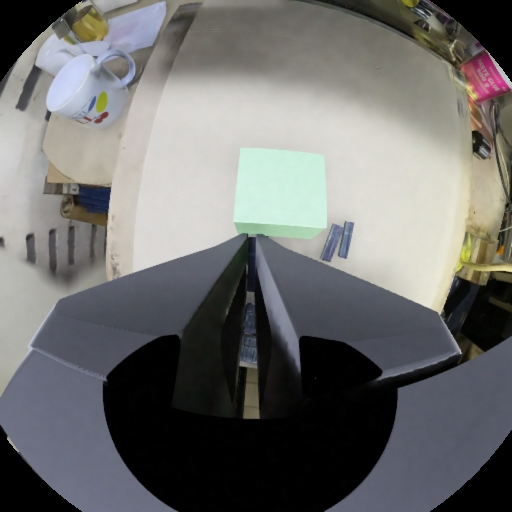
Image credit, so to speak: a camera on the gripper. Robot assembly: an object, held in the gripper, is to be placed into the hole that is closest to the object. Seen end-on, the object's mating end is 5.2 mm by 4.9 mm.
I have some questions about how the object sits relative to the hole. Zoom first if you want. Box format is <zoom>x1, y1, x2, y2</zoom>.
<zoom>210, 200, 330, 320</zoom>
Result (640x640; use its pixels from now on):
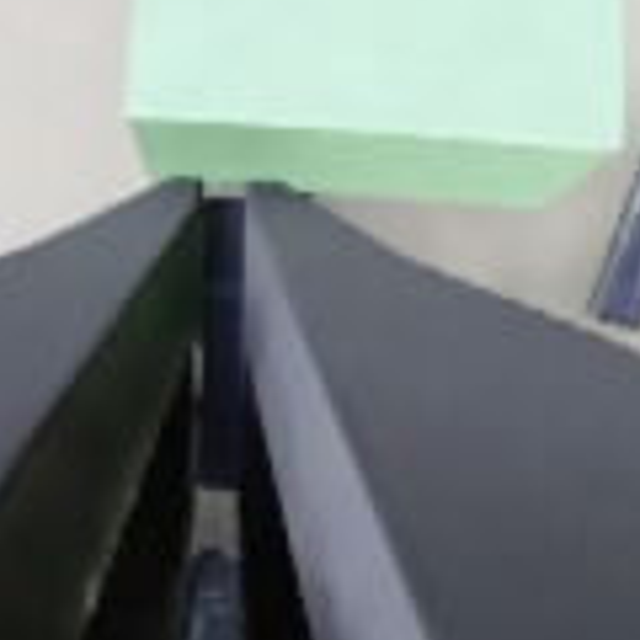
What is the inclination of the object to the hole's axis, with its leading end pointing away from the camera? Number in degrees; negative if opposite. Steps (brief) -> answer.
If it were straight, the object would be seen about 79° from end-on
It's seen about 78° from end-on
Its tail end leans 79 - 78 = 1° toward the camera, so its leading end points away from the camera
Answer: 1
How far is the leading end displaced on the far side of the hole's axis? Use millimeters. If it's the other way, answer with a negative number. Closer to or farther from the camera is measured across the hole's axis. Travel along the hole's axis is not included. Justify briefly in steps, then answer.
Leading end at [224, 203], hole at [228, 172]
Gap along the axis ≈ 3.2 mm
Pushed straight in, it lands at [226, 165]
Its miss has a component of 7.2 px toward the camera
Scale that way ≈ 2.59 px/mm
Offset = 7.2 / 2.59 = 2.8 mm
Answer: -2.8
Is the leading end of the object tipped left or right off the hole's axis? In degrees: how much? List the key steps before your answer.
Leading end at [224, 203]
20 mm back along its center line: [235, 448]
If it were straight, that would be at [209, 448]
The difference has a component of 26.0 px right
At about 12.46 px/mm, that's 26.0 / 12.46 = 2.1 mm
Its tail end leans asin(2.1 / 20) = 6° that way, so its leading end points left
Answer: 6° left
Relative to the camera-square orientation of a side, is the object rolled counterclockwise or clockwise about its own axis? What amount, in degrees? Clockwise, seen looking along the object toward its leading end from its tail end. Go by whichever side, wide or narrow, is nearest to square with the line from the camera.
Hard to tell from this view: somewhere between 27° clockwise and 13° counterclockwise. I'd look again from closer, or from another side.
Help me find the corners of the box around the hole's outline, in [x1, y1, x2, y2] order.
[192, 163, 263, 181]
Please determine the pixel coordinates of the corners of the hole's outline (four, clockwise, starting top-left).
[192, 163], [263, 167], [262, 181], [195, 177]
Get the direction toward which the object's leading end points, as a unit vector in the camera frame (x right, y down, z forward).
[-0.04, -0.99, 0.12]
